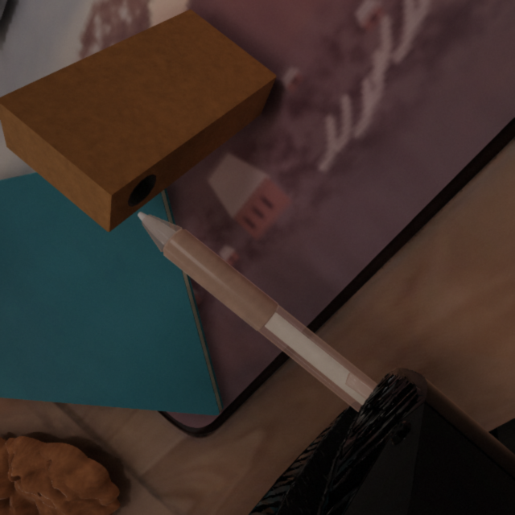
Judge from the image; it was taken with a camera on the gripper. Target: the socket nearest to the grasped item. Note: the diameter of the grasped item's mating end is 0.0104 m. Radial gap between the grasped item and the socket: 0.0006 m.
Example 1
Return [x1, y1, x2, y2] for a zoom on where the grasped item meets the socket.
[20, 140, 230, 350]
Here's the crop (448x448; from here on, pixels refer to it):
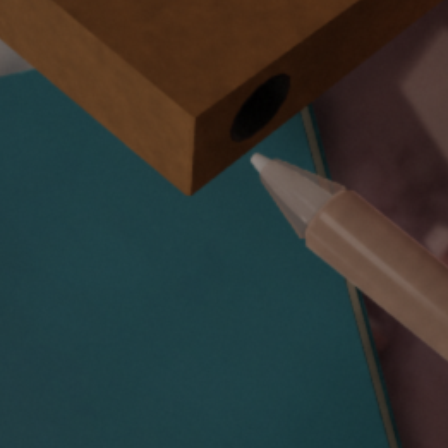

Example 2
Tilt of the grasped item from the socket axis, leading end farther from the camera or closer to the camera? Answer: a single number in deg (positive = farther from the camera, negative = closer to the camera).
-1

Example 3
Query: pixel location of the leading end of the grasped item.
(253, 156)

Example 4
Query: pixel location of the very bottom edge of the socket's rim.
(235, 137)

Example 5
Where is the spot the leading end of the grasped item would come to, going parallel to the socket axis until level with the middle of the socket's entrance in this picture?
(218, 127)

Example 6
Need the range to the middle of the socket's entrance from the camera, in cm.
15.2 cm

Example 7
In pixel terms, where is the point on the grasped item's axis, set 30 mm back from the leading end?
(415, 286)

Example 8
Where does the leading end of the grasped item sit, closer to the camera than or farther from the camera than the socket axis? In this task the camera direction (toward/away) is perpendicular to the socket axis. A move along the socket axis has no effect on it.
Closer

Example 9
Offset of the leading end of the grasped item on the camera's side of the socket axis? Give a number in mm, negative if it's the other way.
+7

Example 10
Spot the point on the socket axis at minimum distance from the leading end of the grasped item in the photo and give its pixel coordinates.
(294, 135)

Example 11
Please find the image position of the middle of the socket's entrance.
(260, 108)

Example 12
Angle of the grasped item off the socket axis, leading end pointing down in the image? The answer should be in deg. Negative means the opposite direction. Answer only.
+1

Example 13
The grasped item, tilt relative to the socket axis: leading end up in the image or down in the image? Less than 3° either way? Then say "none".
none

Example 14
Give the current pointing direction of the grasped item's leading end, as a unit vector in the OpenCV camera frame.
[-0.78, -0.62, 0.07]

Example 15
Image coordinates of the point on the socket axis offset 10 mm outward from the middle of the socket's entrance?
(310, 148)

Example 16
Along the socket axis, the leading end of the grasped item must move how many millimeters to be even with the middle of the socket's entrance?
7 mm

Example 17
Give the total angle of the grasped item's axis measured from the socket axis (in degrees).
1°
